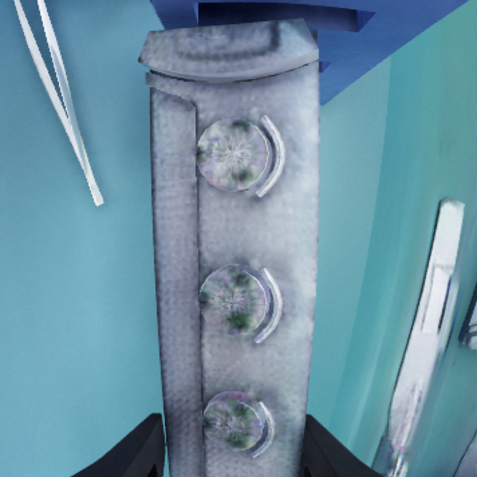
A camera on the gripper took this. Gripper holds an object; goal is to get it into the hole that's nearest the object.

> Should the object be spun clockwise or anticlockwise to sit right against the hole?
clockwise

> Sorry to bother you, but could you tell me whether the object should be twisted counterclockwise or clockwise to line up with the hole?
Clockwise

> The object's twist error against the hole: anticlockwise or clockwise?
The twist error is anticlockwise.

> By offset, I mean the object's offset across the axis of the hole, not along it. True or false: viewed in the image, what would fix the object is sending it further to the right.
True

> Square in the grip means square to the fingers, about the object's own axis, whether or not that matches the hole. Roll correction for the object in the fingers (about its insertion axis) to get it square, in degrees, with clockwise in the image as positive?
11°

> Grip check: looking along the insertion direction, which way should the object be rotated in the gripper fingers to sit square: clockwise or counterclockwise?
Clockwise
